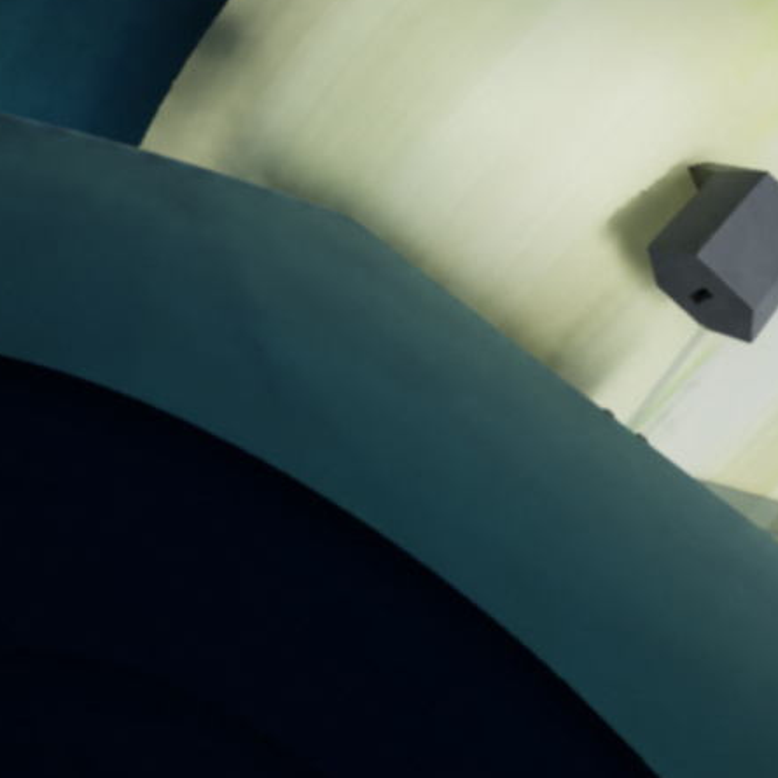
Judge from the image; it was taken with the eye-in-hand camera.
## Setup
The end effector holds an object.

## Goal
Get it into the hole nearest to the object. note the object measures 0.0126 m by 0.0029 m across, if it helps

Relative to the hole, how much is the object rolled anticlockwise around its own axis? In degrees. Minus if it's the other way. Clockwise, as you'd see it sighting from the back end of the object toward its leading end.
11

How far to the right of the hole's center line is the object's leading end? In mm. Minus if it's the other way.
6.9

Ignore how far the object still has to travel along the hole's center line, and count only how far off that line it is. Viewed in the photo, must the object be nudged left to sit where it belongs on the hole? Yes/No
Yes

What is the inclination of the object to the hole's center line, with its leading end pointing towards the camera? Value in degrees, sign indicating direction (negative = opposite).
8

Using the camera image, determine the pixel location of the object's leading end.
[702, 329]

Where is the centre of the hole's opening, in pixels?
[700, 296]

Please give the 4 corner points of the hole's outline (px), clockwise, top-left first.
[687, 296], [703, 287], [713, 296], [697, 304]

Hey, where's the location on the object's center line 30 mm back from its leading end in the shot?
[642, 408]

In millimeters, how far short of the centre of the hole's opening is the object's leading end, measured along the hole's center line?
8.1 mm

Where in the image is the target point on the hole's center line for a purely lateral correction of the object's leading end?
[684, 315]

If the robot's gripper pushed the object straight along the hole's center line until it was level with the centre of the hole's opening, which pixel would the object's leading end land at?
[717, 310]
